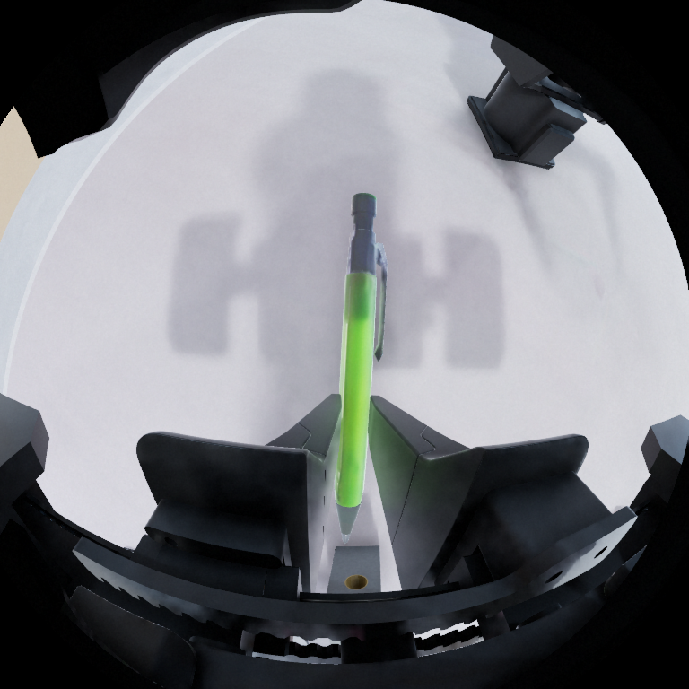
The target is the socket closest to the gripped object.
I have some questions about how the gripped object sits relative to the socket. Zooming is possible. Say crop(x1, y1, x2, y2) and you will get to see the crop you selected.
crop(280, 470, 420, 610)
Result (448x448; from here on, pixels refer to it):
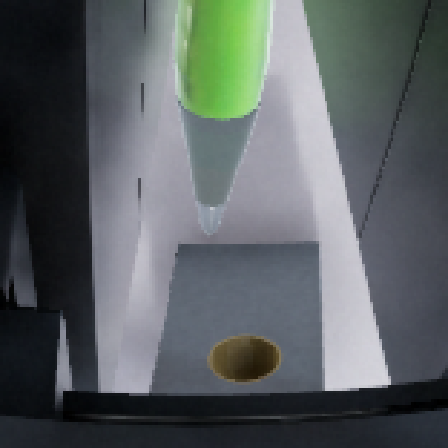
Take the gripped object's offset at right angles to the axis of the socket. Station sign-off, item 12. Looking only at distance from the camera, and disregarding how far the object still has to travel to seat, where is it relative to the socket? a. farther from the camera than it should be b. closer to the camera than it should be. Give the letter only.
a
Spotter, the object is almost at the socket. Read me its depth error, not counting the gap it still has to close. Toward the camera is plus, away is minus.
-2.0 mm
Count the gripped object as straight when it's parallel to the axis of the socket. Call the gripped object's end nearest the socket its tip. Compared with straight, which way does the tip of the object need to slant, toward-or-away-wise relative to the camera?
Toward the camera
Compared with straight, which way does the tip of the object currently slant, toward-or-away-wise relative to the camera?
Away from the camera
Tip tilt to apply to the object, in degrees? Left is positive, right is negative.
-6°
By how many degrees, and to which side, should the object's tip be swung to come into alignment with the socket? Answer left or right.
6 degrees, right
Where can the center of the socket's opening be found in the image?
(244, 358)
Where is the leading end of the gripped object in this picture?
(208, 236)
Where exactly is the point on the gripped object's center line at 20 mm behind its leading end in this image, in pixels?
(216, 132)
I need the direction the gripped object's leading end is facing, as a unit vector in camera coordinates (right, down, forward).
[-0.05, 1.00, 0.01]
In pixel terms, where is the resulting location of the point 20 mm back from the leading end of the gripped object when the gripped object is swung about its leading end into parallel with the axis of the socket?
(200, 130)
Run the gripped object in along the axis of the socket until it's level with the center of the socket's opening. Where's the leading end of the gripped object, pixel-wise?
(219, 352)
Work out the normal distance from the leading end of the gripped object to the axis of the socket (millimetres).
4.4 mm
